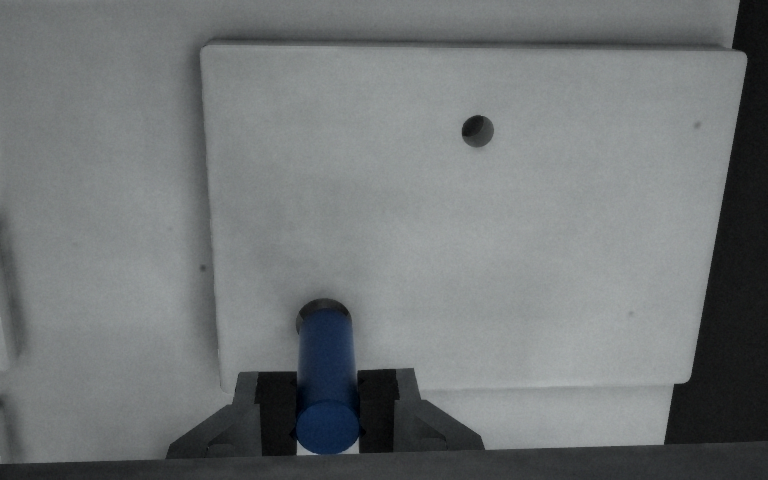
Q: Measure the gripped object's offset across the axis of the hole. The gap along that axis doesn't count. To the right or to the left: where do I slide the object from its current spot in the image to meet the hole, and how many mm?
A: To the left, 0.6 mm
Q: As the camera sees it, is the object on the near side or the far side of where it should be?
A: the far side
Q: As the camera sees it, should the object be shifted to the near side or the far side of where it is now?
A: the near side
